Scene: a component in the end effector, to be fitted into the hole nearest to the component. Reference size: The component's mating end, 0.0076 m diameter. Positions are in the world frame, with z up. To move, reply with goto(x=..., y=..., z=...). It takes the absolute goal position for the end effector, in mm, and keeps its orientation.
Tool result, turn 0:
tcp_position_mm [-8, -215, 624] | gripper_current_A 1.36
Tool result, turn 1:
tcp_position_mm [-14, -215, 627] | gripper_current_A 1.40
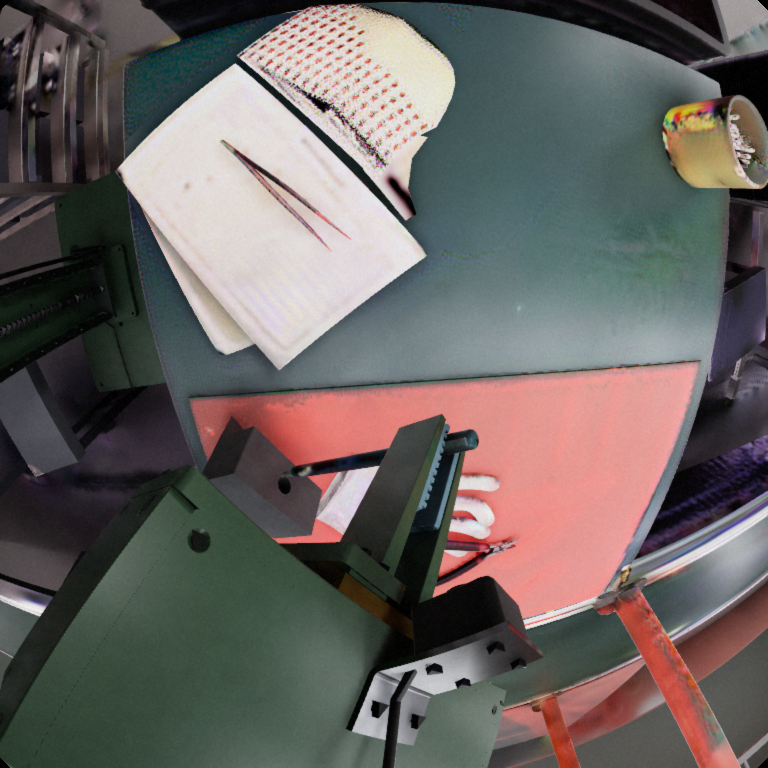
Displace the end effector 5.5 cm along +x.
goto(x=41, y=-215, z=627)
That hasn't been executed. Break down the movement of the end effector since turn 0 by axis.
[-6, 0, 3]
